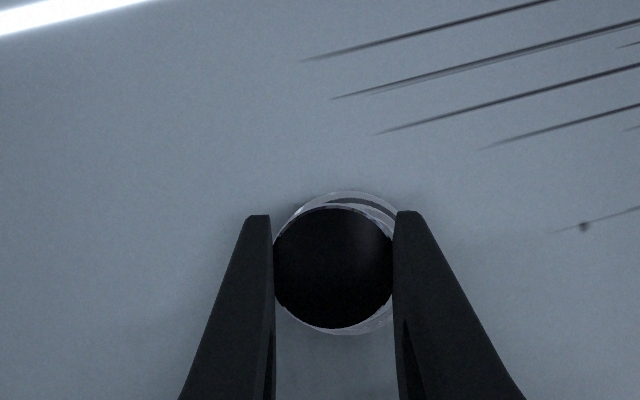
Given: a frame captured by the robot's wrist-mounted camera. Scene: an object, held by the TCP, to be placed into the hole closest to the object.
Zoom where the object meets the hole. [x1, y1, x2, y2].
[120, 0, 470, 350]
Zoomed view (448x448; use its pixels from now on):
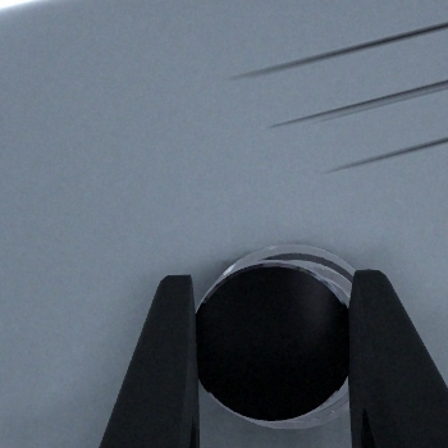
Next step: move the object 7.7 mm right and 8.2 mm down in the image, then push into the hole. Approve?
Not yet. Tilt the object's rear end 6° right, pivoting on its leading end. Then make that move, and slide it straight in.
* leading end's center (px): (272, 337)
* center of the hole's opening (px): (298, 348)
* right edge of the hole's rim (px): (371, 346)
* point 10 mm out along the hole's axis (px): (311, 367)
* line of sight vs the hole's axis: 18°
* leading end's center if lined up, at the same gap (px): (332, 398)
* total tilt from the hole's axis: 6°
